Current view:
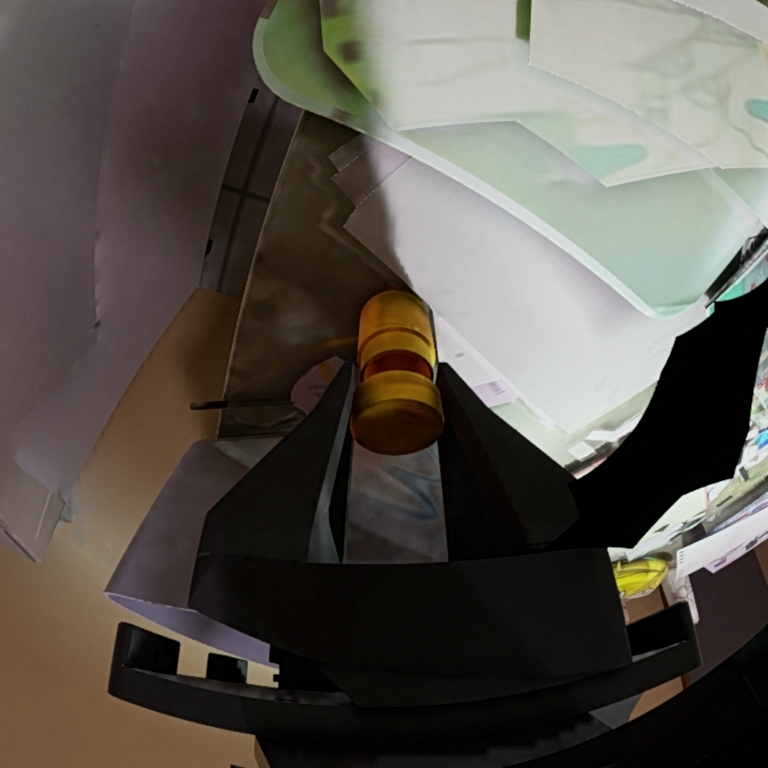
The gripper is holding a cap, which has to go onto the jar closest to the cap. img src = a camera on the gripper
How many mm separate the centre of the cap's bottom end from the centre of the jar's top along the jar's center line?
9 mm
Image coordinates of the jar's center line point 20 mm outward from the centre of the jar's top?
(399, 424)
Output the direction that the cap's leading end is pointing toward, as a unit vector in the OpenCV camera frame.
[-0.02, -0.71, 0.70]
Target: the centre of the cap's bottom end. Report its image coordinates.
(396, 402)
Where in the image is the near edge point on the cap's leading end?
(394, 370)
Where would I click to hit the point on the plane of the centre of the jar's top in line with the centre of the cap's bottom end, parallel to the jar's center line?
(395, 384)
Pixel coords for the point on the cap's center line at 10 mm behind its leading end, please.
(397, 427)
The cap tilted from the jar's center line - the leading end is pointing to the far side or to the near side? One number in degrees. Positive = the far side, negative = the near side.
-3
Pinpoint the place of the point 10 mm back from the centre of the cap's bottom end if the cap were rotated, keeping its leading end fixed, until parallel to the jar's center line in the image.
(397, 426)
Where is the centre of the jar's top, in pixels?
(397, 378)
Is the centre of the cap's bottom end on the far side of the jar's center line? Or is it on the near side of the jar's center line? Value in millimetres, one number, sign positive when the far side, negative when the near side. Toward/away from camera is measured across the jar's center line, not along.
3
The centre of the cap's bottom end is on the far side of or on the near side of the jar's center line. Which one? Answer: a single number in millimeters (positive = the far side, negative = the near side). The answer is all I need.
3
